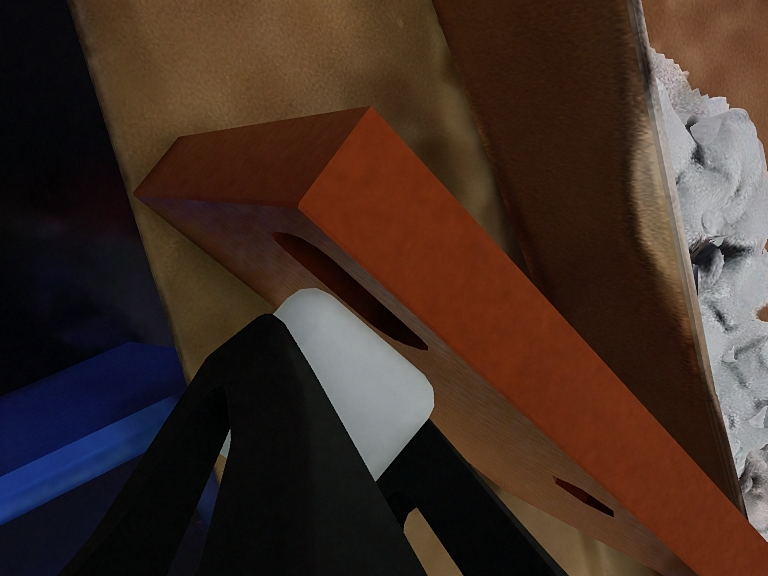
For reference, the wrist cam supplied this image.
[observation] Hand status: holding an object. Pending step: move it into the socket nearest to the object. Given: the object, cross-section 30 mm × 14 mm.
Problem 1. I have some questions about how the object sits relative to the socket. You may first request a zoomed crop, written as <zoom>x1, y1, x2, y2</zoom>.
<zoom>220, 40, 610, 430</zoom>
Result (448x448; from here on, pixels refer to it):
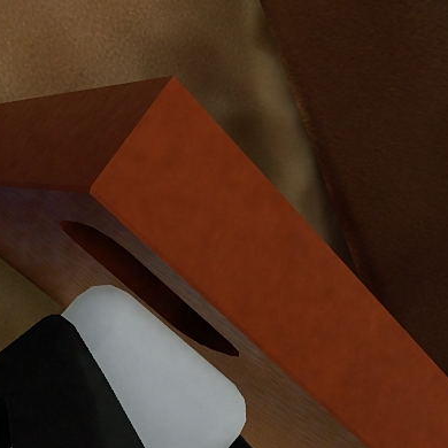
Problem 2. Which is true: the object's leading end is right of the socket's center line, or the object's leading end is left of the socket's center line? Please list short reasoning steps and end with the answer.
Leading end at [181, 338], socket at [151, 291]
Gap along the axis ≈ 3.3 mm
Pushed straight in, it lands at [193, 319]
Its miss has a component of 51.0 px right
Scale that way ≈ 6.94 px/mm
Offset = 51.0 / 6.94 = 7.3 mm
Answer: right
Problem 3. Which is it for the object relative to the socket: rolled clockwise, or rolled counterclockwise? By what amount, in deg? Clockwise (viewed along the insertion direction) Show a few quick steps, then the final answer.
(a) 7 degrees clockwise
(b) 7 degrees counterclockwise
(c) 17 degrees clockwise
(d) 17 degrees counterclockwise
Across its leading end, its midline runs from [111, 278] to [247, 395]
Matched to the socket, that would run from [118, 283] to [237, 387]
So it's rolled about 17° counterclockwise
Answer: d
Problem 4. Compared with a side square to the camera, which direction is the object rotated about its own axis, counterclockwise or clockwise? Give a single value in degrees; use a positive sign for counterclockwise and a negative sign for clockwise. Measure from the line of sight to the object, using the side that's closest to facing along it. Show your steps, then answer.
Across its leading end, its midline runs from [111, 278] to [247, 395]
Square to the camera, that would run from [110, 278] to [252, 399]
So it's rolled about 16° clockwise
Answer: -16
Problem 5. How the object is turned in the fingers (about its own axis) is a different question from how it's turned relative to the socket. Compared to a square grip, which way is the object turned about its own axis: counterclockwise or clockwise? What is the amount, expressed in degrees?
16 degrees counterclockwise
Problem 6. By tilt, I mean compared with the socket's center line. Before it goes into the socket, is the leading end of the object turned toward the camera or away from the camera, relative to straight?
toward
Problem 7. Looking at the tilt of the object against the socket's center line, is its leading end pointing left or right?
right
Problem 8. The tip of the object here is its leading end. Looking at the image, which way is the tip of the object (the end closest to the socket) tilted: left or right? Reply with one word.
right
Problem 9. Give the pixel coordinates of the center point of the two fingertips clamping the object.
[116, 398]
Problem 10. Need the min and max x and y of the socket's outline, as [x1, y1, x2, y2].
[60, 220, 238, 355]
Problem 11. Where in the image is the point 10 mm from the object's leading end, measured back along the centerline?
[135, 392]
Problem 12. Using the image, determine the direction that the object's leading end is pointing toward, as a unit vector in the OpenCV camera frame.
[0.65, -0.76, 0.08]
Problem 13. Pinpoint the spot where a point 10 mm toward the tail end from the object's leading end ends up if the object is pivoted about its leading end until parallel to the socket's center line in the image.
[141, 397]
